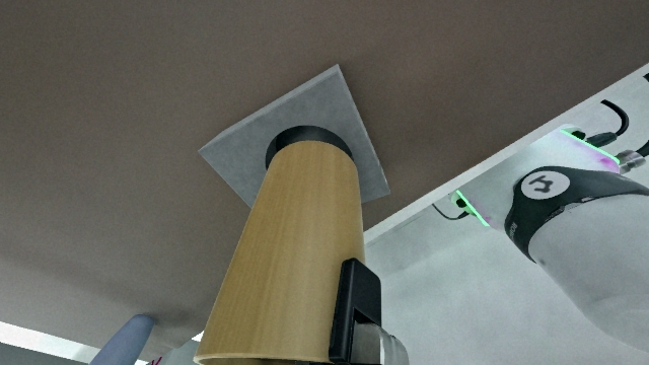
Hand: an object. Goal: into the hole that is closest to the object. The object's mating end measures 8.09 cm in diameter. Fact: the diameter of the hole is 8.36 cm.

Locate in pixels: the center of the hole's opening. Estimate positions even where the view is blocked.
(309, 169)
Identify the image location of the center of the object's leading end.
(313, 177)
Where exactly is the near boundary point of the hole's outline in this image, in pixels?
(317, 126)
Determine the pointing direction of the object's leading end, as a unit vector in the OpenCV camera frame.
[0.05, -0.68, 0.73]
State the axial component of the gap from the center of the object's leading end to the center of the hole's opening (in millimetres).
7 mm
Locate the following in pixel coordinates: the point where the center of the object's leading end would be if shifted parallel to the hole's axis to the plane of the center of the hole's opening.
(314, 173)
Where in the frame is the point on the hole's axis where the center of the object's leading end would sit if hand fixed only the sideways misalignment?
(308, 172)
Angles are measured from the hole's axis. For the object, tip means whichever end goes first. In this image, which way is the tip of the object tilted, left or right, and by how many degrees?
Left, 1.9 degrees
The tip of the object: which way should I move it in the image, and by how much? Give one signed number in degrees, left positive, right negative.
-1.9°
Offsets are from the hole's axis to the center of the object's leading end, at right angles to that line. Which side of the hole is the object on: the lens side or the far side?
the far side
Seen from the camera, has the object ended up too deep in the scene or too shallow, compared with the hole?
Too deep
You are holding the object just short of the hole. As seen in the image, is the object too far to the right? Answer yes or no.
Yes
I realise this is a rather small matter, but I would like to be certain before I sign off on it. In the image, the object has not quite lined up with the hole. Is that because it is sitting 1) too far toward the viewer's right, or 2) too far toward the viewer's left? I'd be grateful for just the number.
1
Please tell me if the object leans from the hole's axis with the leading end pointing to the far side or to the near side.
near side
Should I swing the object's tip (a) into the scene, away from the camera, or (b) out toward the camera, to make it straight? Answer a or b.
a
